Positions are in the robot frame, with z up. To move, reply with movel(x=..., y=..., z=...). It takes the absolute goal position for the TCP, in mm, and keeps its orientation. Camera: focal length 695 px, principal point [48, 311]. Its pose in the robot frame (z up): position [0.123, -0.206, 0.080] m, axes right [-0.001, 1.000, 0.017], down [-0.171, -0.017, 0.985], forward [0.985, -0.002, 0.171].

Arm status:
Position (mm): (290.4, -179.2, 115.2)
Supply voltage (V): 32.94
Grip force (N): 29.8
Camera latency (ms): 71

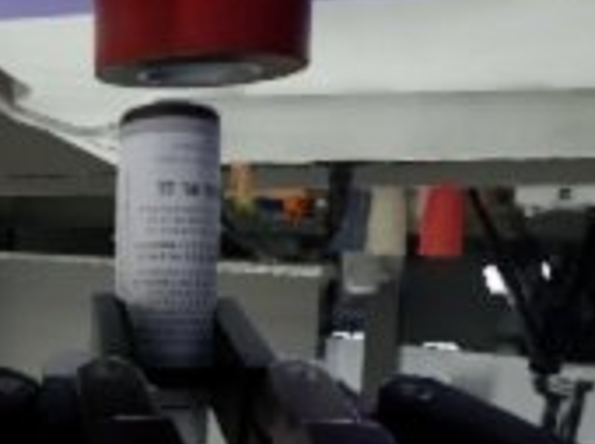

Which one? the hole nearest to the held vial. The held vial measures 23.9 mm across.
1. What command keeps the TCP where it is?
movel(x=290.4, y=-179.2, z=115.2)
